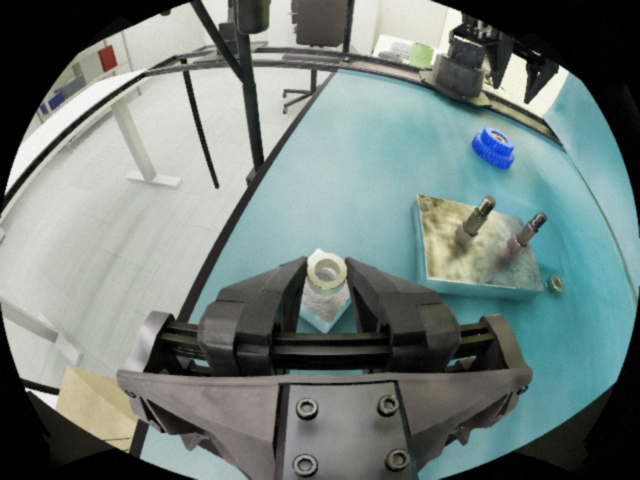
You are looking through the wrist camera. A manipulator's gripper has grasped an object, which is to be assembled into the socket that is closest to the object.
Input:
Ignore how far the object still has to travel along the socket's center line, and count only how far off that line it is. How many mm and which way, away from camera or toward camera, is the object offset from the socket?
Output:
3.6 mm toward the camera.
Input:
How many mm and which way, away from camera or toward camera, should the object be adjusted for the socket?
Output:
3.6 mm away from the camera.
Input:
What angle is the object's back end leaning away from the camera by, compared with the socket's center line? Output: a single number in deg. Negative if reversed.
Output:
-2
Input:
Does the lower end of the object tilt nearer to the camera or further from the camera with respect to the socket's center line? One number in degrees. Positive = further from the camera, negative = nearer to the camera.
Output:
2
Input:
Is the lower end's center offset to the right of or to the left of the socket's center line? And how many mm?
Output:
Right, 4.2 mm
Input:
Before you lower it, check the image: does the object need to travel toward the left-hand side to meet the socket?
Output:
Yes
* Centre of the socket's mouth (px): [319, 284]
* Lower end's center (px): [326, 278]
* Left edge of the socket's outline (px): [300, 281]
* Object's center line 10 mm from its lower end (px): [327, 271]
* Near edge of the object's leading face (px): [323, 295]
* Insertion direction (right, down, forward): [-0.05, 0.57, 0.82]
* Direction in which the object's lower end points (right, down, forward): [-0.04, 0.54, 0.84]
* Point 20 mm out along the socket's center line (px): [320, 271]
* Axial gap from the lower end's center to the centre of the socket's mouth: 19.3 mm
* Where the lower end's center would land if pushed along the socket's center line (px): [324, 289]
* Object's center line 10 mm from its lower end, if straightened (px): [327, 270]
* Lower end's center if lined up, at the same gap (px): [320, 272]
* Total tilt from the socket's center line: 2°
